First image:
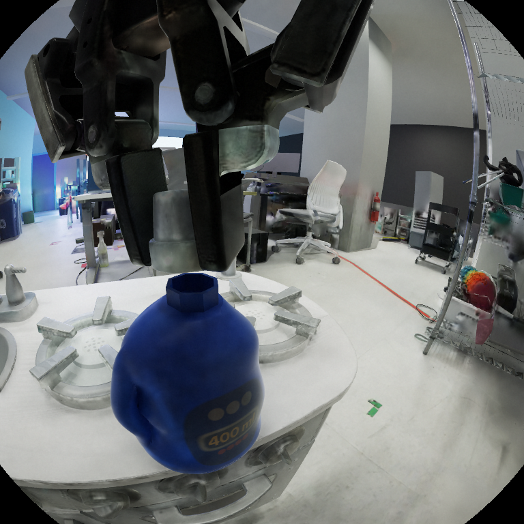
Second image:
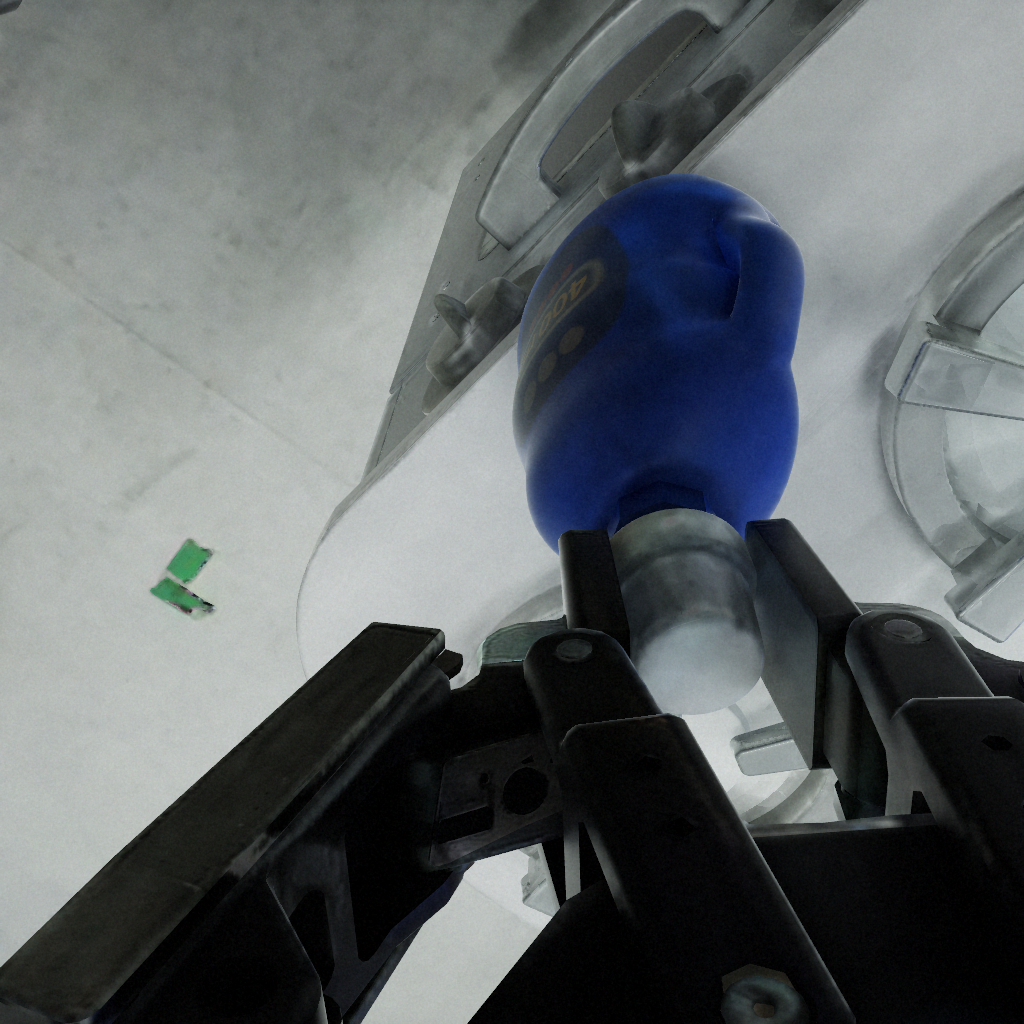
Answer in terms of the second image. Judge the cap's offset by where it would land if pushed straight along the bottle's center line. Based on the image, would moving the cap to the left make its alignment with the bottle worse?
No

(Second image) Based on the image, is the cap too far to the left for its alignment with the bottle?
No

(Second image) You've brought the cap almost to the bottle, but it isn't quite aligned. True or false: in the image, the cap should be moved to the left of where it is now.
True

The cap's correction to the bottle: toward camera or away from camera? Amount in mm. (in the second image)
Away from camera, 1.7 mm.

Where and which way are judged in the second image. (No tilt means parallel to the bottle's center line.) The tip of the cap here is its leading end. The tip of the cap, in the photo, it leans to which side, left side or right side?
left

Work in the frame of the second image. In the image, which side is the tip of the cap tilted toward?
Left
